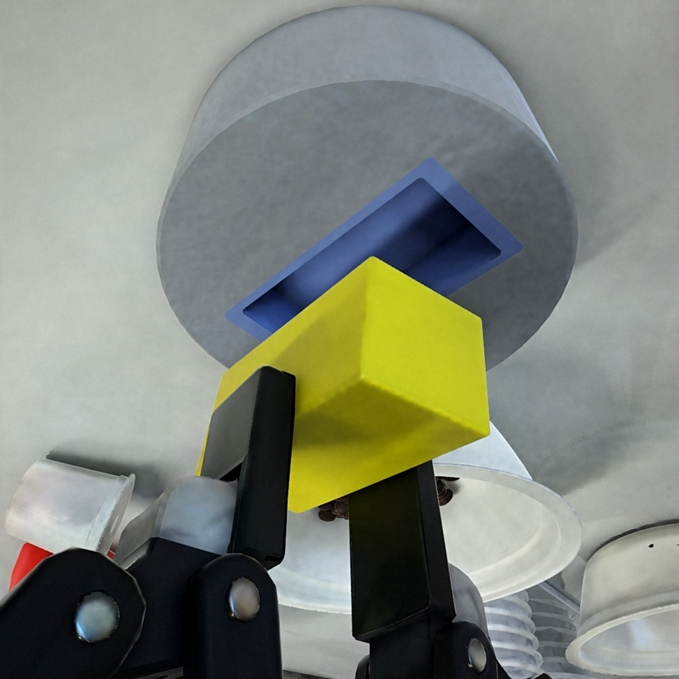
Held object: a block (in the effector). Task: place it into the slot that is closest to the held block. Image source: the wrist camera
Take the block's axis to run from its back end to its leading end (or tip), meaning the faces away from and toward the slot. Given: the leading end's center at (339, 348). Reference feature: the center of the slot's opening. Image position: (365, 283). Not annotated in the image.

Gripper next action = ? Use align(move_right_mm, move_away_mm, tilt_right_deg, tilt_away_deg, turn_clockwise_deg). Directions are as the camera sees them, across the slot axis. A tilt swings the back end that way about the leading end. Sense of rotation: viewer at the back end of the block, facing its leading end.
align(7.2, 0.0, 6, -5, 9)
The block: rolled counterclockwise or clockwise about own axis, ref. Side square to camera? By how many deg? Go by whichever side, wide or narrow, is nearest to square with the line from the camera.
Clockwise, 35°
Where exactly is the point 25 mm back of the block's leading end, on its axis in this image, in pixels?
(327, 444)
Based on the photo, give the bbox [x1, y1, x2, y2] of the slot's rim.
[240, 171, 501, 366]
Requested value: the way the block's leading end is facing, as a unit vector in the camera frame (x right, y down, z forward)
[0.10, -0.79, 0.61]
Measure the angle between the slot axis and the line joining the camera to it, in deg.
41°
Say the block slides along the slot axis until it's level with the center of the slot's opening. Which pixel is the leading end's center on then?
(338, 285)
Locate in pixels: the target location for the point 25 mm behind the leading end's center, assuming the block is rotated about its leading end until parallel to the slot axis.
(340, 438)
